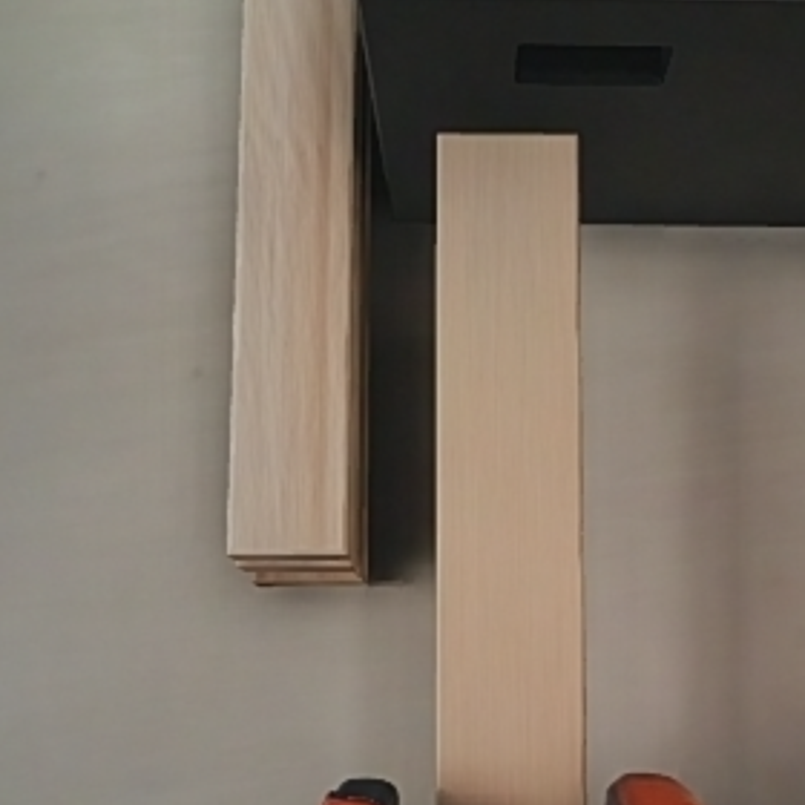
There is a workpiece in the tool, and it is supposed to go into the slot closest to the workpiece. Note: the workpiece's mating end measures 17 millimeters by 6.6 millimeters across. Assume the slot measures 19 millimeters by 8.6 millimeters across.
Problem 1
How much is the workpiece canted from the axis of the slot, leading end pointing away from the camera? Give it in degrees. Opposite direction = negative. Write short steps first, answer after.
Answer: If it were straight, the workpiece would be seen about 61° from end-on
It's seen about 62° from end-on
Its back end leans 62 - 61 = 1° farther from the camera, so its leading end points closer to the camera
Answer: -1

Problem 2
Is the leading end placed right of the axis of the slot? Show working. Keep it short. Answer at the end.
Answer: Leading end at (507, 144), slot at (591, 66)
Gap along the axis ≈ 10.3 mm
Pushed straight in, it lands at (506, 66)
Its miss has a component of 85.2 px left
Scale that way ≈ 8.07 px/mm
Offset = 85.2 / 8.07 = 10.6 mm
Answer: no

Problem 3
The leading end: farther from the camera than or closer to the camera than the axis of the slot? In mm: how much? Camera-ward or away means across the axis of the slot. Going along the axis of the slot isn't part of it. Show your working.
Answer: Leading end at (507, 144), slot at (591, 66)
Gap along the axis ≈ 10.3 mm
Pushed straight in, it lands at (506, 66)
Its miss has a component of 2.9 px closer to the camera
Scale that way ≈ 4.75 px/mm
Offset = 2.9 / 4.75 = 0.6 mm
Answer: 0.6 mm closer

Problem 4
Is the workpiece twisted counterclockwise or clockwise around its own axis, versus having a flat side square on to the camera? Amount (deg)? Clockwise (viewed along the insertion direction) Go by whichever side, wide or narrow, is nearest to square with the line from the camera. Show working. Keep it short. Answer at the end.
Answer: Across its leading end, its midline runs from (438, 144) to (576, 144)
Square to the camera, that would run from (438, 145) to (576, 144)
So it's rolled about 1° clockwise
Answer: 1 degree clockwise

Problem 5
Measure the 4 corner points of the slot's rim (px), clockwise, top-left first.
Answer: (516, 43), (674, 46), (661, 87), (513, 84)

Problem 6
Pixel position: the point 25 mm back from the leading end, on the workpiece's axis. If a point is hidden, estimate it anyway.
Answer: (508, 342)

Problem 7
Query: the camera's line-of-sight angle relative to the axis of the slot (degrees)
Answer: 58

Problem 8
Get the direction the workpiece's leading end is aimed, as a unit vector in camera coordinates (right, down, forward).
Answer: [0.00, -0.99, 0.11]
